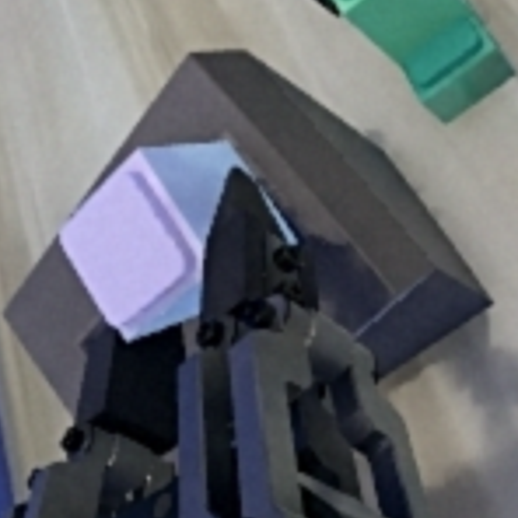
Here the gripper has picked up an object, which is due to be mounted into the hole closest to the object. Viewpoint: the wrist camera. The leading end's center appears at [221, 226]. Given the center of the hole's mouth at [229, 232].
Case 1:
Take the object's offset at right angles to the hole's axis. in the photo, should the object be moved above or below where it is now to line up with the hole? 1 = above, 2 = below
2

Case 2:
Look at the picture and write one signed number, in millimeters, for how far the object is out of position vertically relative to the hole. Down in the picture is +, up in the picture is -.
-2.3 mm

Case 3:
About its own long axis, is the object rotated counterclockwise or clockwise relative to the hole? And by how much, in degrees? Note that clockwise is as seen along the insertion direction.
5° clockwise

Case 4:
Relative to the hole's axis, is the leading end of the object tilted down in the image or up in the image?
Down

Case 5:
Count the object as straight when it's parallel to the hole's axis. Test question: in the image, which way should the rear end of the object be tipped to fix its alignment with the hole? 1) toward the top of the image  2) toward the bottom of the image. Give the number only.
2

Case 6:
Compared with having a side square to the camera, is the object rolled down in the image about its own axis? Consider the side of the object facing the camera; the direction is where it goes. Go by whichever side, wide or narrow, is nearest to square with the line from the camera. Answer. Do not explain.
No

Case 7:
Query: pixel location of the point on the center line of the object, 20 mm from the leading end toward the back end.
[178, 237]

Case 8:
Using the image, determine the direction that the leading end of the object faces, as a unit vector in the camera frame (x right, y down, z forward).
[0.61, -0.10, 0.79]

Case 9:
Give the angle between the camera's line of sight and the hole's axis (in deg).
36

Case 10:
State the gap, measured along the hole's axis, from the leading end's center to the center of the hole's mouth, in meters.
0.0036

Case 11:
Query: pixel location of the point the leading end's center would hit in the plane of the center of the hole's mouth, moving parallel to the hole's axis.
[229, 223]
